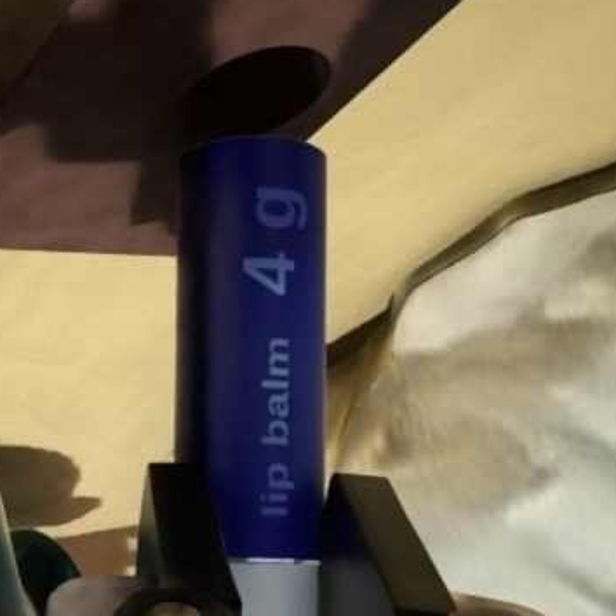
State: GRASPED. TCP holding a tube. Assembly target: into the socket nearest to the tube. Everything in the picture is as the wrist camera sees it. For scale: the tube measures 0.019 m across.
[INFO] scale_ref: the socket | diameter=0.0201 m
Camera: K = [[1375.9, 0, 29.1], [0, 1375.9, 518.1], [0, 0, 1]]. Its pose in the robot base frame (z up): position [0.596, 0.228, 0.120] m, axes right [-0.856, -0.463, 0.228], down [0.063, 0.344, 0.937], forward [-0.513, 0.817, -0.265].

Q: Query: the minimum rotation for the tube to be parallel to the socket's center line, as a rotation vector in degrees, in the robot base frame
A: [17, -7, 0]
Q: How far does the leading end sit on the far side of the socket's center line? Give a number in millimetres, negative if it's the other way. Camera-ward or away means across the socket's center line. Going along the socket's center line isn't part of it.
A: 6.0
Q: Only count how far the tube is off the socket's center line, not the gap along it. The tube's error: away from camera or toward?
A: Away from the camera.
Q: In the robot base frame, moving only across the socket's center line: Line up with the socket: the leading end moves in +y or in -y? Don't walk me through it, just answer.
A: -y
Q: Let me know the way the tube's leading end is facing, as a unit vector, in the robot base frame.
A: [-0.12, -0.29, -0.95]
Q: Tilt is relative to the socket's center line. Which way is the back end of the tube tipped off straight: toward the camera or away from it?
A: The back end is tipped away from the camera.
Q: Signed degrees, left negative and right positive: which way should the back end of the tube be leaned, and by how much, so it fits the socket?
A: +17°
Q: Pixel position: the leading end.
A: x=251, y=158
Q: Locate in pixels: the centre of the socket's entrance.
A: x=253, y=96
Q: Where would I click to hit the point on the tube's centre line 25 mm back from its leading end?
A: x=249, y=350
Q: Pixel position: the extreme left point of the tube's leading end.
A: x=178, y=163
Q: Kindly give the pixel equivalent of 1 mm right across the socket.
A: 8.2
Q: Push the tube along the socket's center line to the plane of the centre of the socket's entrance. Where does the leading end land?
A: x=241, y=125
